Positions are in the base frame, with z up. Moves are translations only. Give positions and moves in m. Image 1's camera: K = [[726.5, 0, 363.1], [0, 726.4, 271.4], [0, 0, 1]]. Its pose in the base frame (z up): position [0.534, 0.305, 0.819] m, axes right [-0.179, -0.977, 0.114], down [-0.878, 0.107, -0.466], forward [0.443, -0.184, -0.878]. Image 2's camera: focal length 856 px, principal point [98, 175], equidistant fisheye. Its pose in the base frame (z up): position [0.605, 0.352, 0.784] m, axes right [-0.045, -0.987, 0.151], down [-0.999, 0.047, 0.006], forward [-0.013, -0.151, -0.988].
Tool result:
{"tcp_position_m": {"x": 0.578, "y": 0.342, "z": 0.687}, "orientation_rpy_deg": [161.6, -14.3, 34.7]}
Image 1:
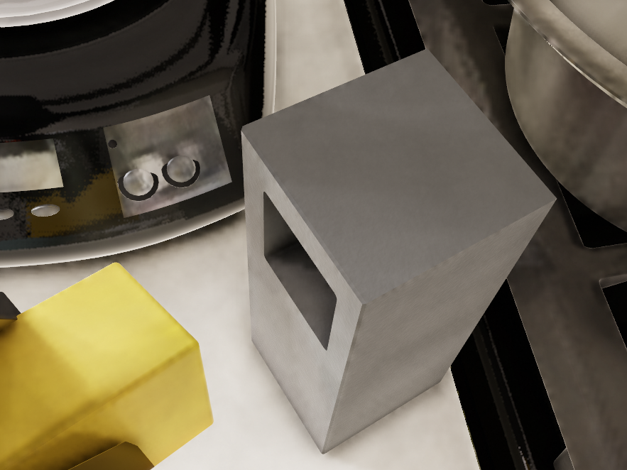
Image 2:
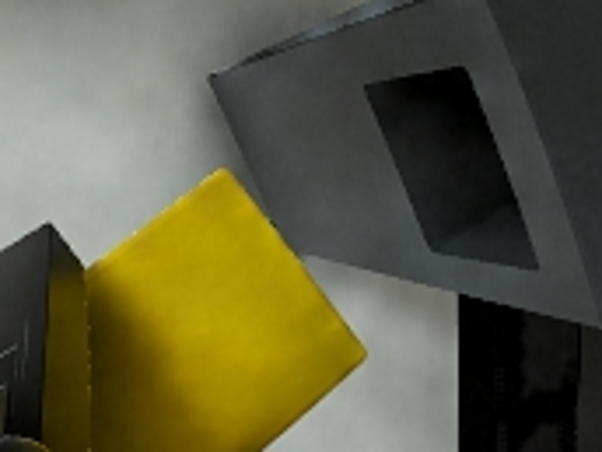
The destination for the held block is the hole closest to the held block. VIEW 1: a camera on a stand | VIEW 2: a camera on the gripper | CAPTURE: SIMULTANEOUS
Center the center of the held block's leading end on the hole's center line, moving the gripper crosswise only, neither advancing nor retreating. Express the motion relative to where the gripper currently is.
{"x": 0.000, "y": 0.000, "z": 0.000}

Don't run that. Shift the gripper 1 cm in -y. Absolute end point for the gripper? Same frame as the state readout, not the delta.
{"x": 0.578, "y": 0.332, "z": 0.687}

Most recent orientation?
[161.6, -14.3, 34.7]
